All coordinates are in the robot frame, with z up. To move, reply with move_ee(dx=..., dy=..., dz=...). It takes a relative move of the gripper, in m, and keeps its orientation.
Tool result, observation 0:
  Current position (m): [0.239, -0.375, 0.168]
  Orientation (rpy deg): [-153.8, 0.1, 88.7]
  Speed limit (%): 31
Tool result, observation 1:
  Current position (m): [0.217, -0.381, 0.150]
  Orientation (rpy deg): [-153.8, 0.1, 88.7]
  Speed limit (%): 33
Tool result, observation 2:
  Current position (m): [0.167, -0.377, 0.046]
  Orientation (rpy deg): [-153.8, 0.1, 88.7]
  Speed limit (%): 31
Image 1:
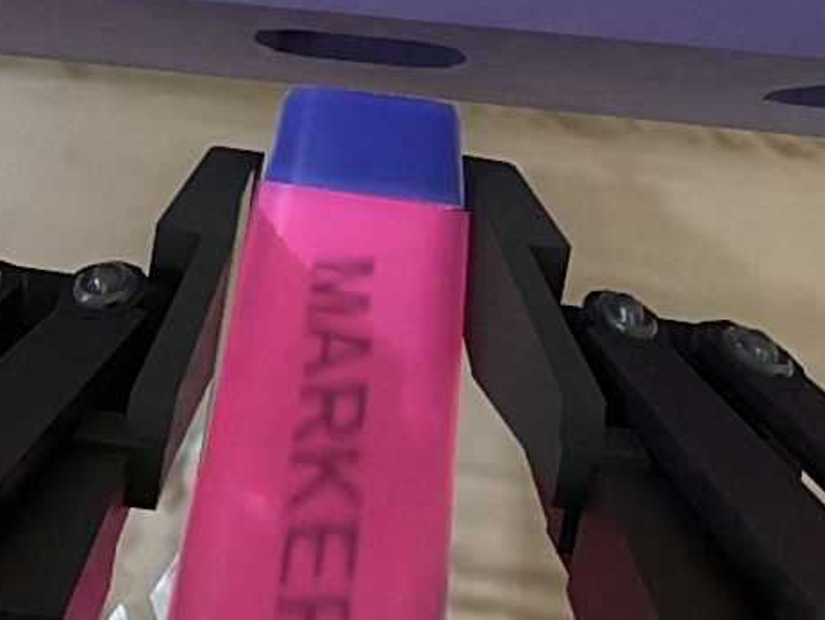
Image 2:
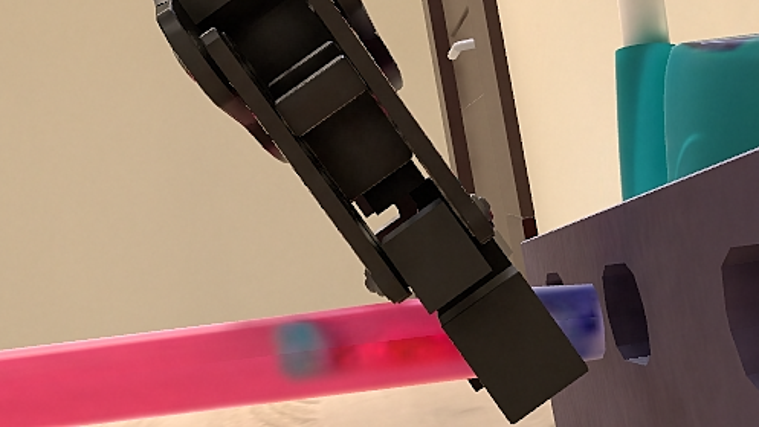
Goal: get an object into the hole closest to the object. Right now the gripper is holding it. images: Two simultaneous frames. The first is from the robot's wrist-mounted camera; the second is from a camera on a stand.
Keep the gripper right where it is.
move_ee(dx=0.000, dy=0.000, dz=0.000)
